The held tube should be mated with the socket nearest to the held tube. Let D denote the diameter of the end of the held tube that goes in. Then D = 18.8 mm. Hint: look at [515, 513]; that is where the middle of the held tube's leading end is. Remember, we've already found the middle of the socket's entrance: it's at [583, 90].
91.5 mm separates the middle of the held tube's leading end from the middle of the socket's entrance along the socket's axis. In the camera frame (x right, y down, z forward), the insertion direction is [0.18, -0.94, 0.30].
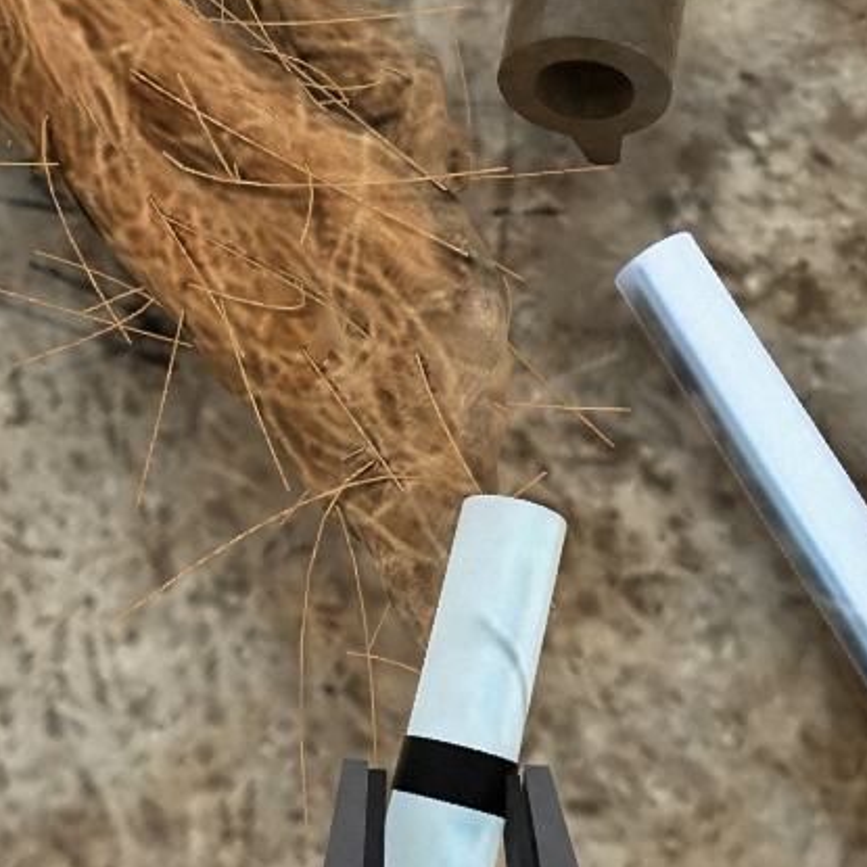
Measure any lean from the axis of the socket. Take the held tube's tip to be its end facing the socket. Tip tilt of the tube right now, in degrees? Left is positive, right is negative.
-3°
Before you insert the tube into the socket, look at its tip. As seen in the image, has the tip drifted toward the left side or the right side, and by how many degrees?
The right side, 3 degrees
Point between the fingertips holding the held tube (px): [444, 800]
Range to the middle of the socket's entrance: 24.6 cm
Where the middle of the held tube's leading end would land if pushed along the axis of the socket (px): [585, 79]
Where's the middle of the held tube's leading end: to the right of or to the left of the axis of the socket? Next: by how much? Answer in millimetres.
Right, 0.1 mm
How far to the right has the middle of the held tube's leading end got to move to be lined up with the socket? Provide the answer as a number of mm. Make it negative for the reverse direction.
-0.1
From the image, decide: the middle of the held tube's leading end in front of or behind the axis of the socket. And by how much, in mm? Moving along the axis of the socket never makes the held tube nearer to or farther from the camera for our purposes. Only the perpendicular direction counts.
In front, 3.9 mm
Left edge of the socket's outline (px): [532, 84]
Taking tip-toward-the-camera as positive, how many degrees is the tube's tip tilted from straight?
-3 degrees
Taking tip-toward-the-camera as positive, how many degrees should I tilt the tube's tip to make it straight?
3 degrees
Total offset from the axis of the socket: 3.9 mm
